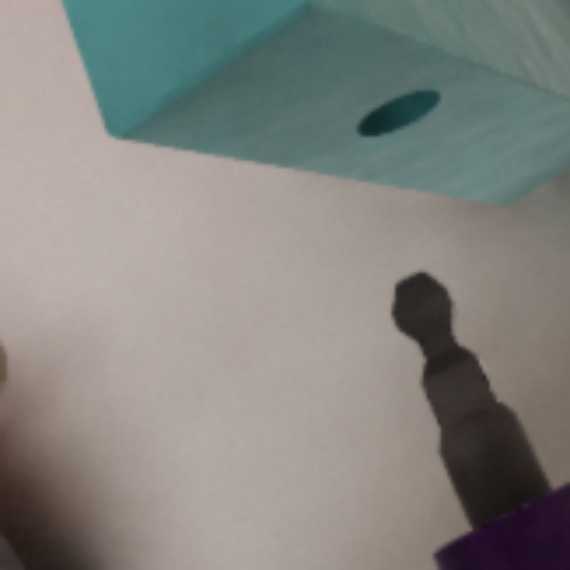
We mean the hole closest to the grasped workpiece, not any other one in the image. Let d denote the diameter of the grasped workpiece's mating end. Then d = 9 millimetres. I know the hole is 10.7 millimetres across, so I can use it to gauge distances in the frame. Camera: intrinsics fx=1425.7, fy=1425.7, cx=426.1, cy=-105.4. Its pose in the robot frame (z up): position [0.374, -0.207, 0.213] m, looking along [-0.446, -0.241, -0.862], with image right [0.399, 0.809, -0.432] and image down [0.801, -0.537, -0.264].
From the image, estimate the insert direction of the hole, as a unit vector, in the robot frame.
[-1.00, 0.00, 0.00]
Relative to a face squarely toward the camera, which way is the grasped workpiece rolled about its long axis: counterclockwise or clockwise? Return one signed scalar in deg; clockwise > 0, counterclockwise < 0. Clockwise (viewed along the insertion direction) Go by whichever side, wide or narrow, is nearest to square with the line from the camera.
-3
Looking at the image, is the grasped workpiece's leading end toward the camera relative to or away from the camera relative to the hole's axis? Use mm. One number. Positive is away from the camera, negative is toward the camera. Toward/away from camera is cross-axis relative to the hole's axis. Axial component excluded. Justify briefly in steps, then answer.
Leading end at (410,278), hole at (399,113)
Gap along the axis ≈ 20.2 mm
Pushed straight in, it lands at (340,113)
Its miss has a component of 24.5 px toward the camera
Scale that way ≈ 2.92 px/mm
Offset = 24.5 / 2.92 = 8.4 mm
So: -8.4
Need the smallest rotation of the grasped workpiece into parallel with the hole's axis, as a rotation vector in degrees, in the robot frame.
[0, -3, 1]
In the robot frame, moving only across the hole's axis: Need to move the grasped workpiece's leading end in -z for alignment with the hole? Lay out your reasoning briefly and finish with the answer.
Move right ≈ 6.2 mm, along [0.00, 0.93, -0.37]
Move away from the camera ≈ 8.4 mm, along [0.00, -0.37, -0.93]
z: 6.2 × -0.37 + 8.4 × -0.93 = -10.1 mm
So: Yes
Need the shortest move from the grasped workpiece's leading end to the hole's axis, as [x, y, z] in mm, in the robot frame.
[0.0, 2.6, -10.1]
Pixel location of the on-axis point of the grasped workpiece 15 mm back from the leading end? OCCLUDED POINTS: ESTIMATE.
(470,414)
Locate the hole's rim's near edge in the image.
(393,99)
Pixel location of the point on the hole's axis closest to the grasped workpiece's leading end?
(469,269)
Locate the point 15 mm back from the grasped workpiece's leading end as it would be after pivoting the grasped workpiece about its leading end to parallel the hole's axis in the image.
(468,413)
